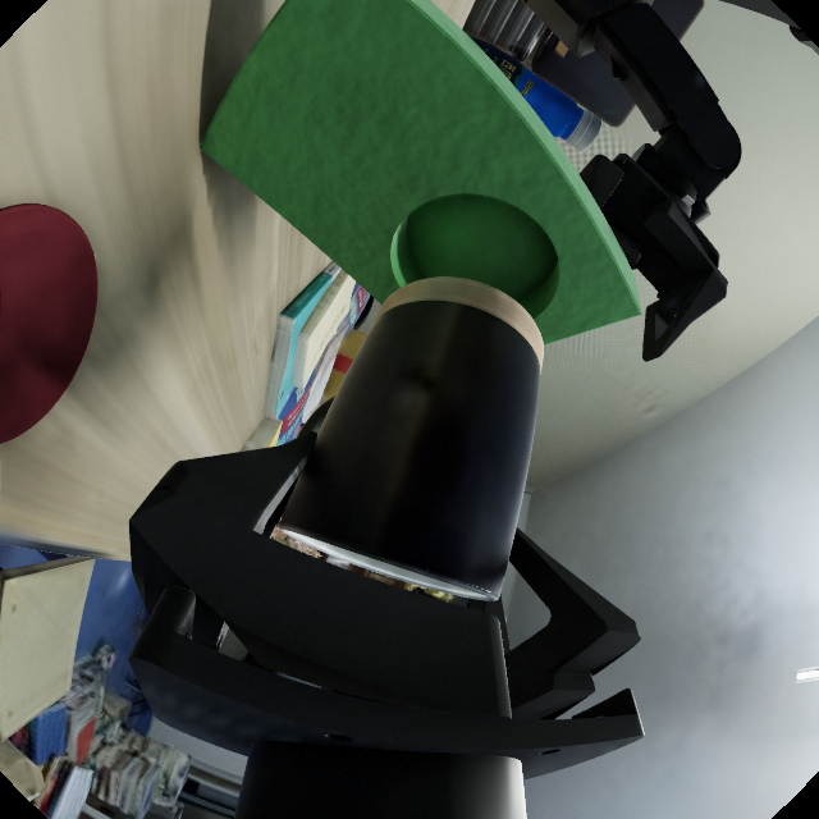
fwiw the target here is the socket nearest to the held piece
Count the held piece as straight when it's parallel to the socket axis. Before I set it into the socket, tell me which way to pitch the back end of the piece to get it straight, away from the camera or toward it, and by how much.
Toward the camera by 2°
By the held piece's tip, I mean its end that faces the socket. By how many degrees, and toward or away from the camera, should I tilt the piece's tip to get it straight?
2 degrees, away from the camera.
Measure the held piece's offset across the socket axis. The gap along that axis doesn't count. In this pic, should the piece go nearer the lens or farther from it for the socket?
Nearer
